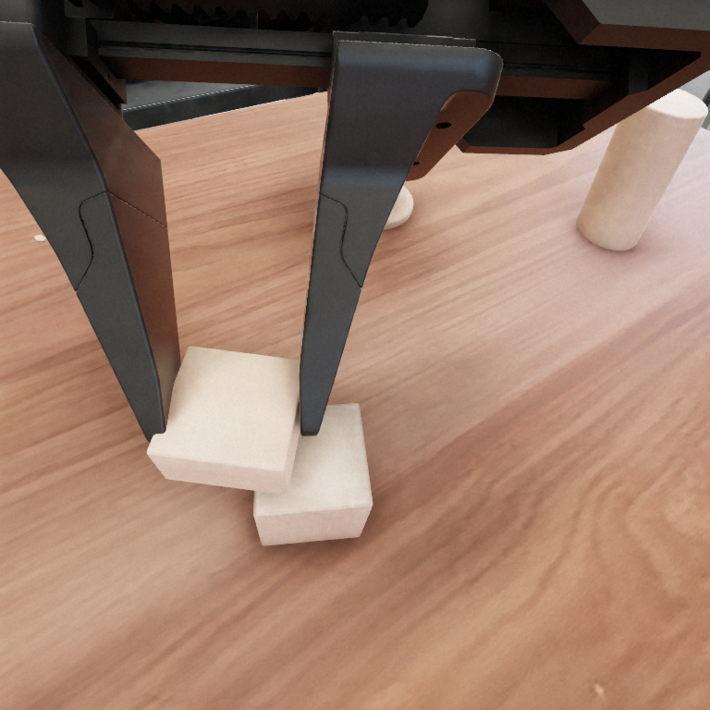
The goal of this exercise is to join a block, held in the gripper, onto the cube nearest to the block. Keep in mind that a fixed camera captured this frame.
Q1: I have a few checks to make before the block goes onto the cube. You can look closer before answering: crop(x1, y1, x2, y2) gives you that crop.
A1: crop(50, 230, 440, 620)
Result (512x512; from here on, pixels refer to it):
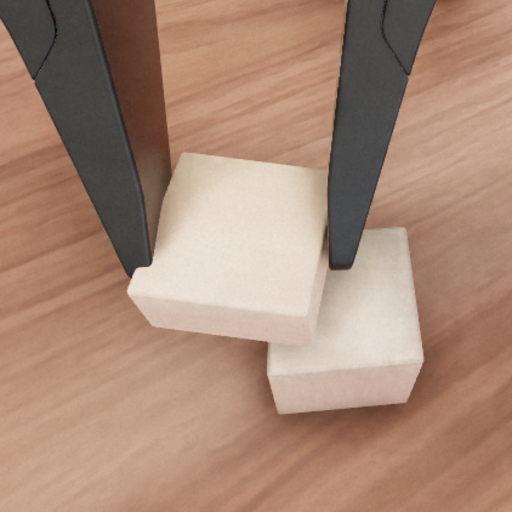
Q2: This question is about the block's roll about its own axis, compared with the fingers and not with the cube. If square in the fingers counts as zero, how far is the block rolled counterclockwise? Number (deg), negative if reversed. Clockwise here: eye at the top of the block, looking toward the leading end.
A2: -11.2
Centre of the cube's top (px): [342, 293]
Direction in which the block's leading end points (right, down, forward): [-0.08, 0.58, 0.81]
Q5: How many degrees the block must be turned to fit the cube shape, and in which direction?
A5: 12.1° counterclockwise
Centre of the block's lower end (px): [251, 265]
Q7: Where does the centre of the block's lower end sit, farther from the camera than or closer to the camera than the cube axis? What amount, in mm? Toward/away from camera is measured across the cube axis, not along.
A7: Farther, 7 mm
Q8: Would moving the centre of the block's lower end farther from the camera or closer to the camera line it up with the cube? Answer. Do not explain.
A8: Closer
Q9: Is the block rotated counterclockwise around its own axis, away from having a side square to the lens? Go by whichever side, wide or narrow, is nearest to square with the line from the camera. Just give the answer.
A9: No
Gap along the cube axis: 4 mm
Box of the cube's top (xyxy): [266, 225, 425, 375]
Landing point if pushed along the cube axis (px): [253, 274]
